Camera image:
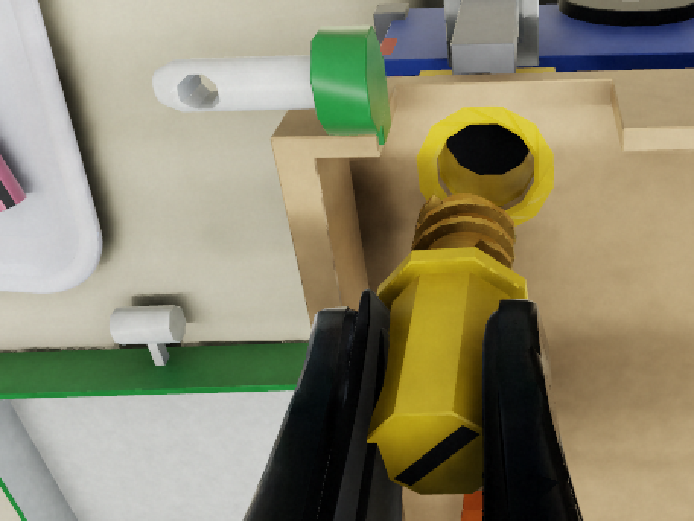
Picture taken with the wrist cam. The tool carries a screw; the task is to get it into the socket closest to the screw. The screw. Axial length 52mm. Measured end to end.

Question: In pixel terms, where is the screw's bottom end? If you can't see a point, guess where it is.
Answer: (467, 224)
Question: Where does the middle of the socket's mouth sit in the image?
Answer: (485, 172)
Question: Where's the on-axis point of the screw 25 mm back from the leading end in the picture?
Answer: (454, 320)
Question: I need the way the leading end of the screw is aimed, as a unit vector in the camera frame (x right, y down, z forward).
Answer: [0.06, -0.73, 0.68]
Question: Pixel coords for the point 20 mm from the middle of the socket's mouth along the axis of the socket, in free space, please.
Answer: (480, 222)
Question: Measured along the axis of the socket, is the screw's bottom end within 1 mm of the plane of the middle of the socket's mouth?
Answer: No
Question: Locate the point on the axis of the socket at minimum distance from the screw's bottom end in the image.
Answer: (481, 216)
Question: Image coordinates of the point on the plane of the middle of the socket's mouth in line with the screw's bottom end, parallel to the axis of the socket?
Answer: (472, 180)
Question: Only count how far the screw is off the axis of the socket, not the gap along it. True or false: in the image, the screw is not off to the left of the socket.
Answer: False
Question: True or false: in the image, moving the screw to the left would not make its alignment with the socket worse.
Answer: False
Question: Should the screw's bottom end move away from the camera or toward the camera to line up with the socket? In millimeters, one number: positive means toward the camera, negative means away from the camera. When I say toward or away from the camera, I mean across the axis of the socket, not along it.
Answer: 2
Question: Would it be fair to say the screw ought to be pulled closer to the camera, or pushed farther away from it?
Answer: pulled
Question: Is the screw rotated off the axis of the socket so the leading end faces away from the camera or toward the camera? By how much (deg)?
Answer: 9° toward
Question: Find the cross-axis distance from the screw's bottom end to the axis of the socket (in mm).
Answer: 3
